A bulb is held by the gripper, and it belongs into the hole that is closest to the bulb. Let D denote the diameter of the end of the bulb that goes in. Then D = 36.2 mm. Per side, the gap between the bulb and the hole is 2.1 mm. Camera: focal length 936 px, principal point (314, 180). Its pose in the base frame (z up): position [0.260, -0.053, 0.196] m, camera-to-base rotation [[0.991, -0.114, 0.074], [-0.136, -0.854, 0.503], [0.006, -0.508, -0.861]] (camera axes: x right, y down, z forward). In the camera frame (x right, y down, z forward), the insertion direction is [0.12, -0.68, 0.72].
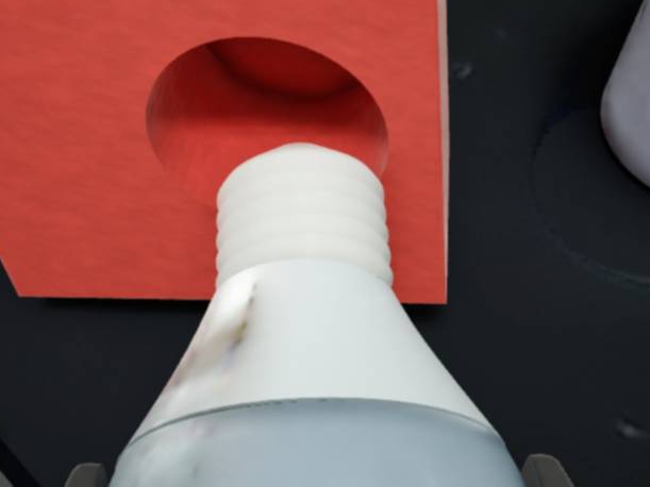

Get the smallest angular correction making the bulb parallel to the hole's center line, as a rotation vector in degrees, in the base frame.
[-12, 1, -9]
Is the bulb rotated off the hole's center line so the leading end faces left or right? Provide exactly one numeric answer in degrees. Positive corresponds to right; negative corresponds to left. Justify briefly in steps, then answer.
Leading end at (299, 161)
50 mm back along its center line: (312, 474)
If it were straight, that would be at (246, 436)
The difference has a component of 76.7 px right
At about 7.95 px/mm, that's 76.7 / 7.95 = 9.6 mm
Its rear end leans asin(9.6 / 50) = 11° that way, so its leading end points left
Answer: -11
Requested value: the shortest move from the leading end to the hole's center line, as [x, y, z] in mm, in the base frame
[-5.9, 1.5, -0.1]
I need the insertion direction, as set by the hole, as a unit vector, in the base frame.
[0.25, 0.93, -0.27]
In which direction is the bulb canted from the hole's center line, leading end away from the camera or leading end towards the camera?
towards
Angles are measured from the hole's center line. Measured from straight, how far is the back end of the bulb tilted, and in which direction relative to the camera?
11°, away from the camera
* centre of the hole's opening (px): (265, 139)
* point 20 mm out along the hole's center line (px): (245, 227)
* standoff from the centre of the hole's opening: 4.4 mm
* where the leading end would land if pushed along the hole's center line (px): (302, 143)
